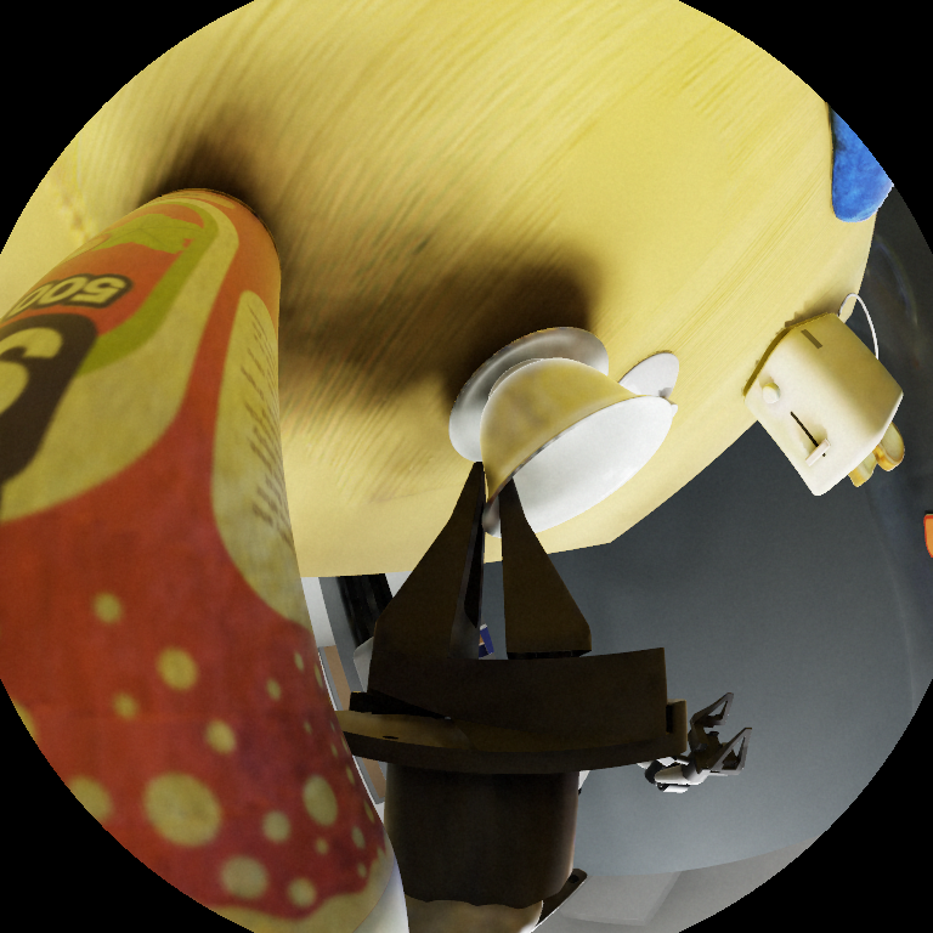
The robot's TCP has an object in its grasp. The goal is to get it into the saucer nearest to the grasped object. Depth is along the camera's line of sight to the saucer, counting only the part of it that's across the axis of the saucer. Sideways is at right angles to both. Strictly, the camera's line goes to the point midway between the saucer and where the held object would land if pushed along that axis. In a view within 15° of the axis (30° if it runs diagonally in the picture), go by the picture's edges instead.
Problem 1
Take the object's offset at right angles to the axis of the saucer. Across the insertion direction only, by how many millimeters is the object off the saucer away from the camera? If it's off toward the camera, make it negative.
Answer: -17.5 mm
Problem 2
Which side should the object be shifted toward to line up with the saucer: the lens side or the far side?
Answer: the far side
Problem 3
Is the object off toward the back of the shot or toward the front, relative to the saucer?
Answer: Toward the front
